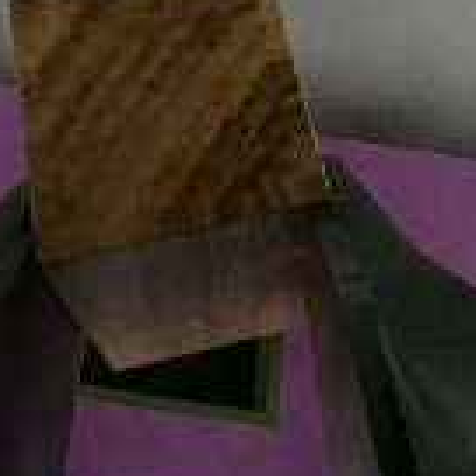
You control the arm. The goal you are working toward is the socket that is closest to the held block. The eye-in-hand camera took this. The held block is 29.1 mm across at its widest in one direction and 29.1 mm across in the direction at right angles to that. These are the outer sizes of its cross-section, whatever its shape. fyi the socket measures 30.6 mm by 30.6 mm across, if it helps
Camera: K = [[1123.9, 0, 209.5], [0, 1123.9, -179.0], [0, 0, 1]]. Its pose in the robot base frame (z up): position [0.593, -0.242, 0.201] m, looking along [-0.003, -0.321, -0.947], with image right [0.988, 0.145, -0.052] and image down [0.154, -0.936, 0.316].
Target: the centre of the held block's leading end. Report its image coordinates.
(195, 242)

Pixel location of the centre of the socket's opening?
(183, 296)

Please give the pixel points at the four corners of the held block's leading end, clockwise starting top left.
(83, 168), (268, 126), (317, 323), (113, 372)

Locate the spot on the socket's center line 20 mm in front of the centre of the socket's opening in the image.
(193, 259)

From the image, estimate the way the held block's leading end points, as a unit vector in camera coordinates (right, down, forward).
[0.05, 0.57, 0.82]

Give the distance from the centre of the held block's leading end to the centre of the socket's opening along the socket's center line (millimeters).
26.8 mm

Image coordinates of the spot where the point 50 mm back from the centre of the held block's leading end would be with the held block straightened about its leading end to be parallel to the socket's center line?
(232, 99)

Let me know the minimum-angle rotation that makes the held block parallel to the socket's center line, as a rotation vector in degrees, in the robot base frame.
[-4, 4, -7]

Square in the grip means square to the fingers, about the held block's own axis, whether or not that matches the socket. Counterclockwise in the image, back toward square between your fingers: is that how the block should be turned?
No

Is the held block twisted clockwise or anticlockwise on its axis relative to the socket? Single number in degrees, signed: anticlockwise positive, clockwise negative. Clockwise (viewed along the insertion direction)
19

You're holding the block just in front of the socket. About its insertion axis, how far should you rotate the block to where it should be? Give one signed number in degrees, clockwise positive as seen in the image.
+19°

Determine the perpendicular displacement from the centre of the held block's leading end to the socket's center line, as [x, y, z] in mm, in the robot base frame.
[0.3, -0.2, 0.2]

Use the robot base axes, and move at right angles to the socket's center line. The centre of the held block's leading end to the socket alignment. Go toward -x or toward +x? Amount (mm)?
+x, 0.3 mm

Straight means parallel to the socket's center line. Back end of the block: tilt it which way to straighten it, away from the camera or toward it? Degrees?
Away from the camera, 5°

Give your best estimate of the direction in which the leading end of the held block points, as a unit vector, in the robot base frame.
[0.14, -0.79, -0.60]

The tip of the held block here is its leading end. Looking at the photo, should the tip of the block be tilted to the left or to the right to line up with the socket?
To the left.

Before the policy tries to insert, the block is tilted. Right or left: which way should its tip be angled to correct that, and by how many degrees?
Left, 7 degrees
